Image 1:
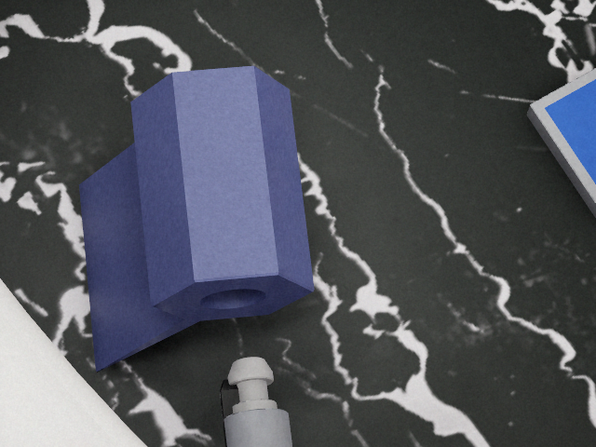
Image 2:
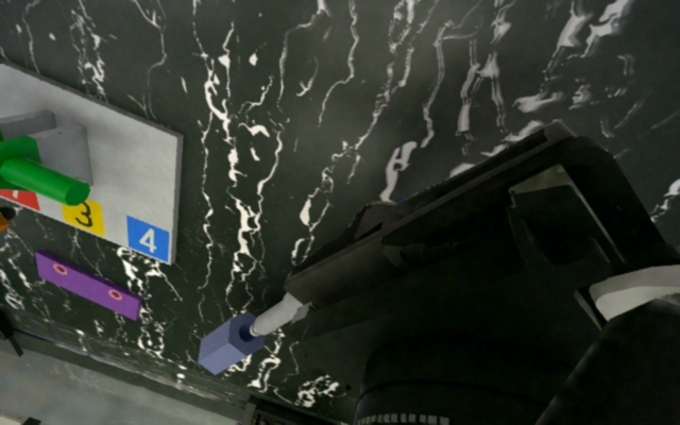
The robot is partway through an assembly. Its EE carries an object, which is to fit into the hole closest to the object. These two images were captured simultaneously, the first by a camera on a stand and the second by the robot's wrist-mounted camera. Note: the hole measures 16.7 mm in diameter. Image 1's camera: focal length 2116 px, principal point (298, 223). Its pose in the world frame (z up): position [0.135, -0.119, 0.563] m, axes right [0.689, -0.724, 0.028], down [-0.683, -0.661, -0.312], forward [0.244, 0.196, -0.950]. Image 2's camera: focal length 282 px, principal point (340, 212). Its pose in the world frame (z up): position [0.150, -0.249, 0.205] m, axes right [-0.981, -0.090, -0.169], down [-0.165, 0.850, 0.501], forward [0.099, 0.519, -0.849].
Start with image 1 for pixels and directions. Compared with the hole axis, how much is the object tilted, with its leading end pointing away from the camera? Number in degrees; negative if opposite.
1
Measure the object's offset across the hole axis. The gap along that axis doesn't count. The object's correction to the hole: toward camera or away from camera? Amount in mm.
Away from camera, 6.6 mm.
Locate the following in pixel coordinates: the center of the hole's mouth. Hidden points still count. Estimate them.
(233, 299)
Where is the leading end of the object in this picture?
(248, 361)
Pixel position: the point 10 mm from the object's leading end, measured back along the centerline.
(253, 400)
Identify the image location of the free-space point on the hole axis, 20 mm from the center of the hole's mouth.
(241, 377)
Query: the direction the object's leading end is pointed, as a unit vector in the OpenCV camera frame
[-0.12, -0.94, 0.32]
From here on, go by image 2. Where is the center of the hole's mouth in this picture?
(247, 332)
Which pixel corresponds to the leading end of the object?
(253, 330)
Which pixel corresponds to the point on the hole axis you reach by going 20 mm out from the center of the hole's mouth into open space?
(260, 324)
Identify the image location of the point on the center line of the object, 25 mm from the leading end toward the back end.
(270, 320)
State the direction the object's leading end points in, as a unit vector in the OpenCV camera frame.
[-0.69, 0.54, 0.48]
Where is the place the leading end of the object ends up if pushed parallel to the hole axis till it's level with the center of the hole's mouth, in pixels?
(242, 338)
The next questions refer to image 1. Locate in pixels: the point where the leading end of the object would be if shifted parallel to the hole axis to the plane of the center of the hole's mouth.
(240, 290)
